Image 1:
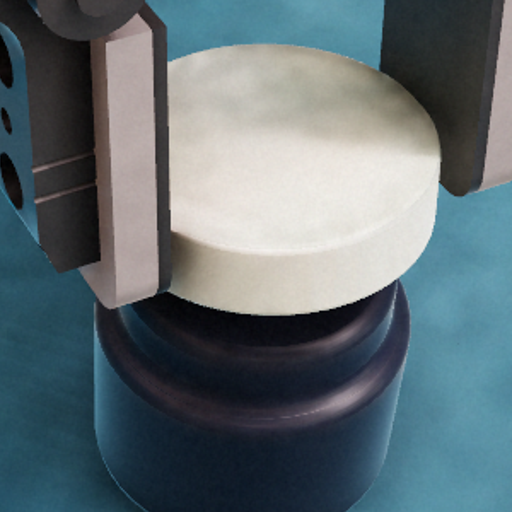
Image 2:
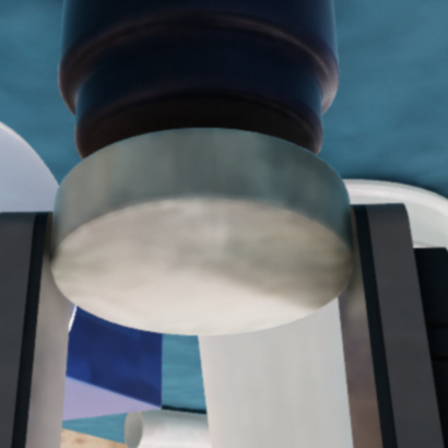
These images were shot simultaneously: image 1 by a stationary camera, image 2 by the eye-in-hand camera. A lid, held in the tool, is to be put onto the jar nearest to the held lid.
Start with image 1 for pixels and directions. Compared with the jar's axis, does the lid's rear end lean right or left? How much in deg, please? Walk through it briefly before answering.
Leading end at (268, 206)
10 mm back along its center line: (271, 140)
If it were straight, that would be at (275, 146)
The difference has a component of 4.7 px left
At about 8.56 px/mm, that's 4.7 / 8.56 = 0.5 mm
Its rear end leans asin(0.5 / 10) = 3° that way, so its leading end points right
Answer: left, 3 degrees
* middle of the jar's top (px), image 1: (260, 252)
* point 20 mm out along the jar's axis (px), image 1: (271, 134)
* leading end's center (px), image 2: (201, 210)
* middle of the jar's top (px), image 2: (198, 154)
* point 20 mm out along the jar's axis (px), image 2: (199, 290)
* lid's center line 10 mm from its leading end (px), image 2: (201, 276)
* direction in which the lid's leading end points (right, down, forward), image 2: [0.00, -0.87, 0.50]
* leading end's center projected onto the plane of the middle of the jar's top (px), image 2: (200, 156)
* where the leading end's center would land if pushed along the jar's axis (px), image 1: (264, 254)
